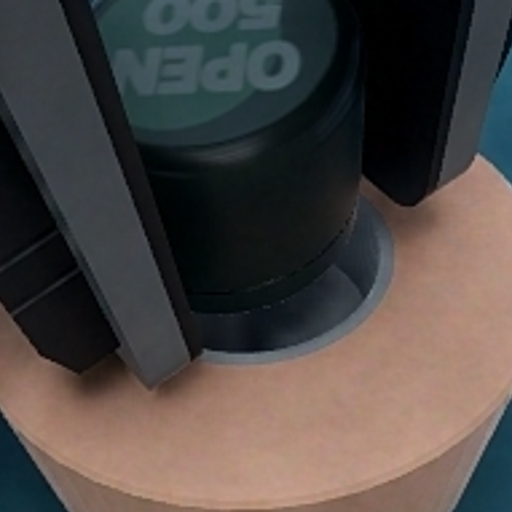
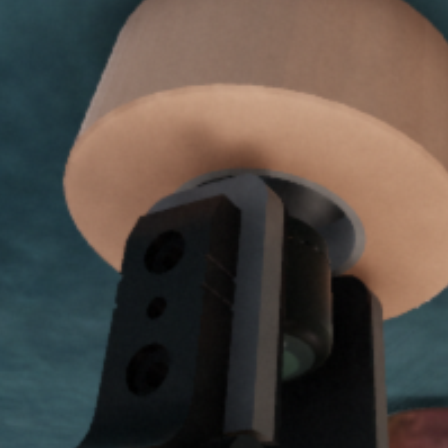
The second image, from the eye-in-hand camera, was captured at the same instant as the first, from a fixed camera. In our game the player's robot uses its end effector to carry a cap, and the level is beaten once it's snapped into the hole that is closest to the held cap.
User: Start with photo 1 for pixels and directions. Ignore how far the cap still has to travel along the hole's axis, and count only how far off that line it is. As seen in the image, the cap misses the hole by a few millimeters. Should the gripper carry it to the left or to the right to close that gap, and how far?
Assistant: To the right, 2 mm
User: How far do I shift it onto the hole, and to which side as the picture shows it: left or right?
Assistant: 2 mm to the right
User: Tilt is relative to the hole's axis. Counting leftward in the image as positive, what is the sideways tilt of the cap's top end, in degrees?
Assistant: 3.5°
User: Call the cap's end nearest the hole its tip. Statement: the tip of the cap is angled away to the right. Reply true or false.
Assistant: true
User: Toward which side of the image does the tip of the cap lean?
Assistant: Right
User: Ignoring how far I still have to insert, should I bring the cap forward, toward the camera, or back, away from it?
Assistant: I should bring it forward.
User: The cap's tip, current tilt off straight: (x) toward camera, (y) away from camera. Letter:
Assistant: y
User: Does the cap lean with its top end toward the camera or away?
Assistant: toward
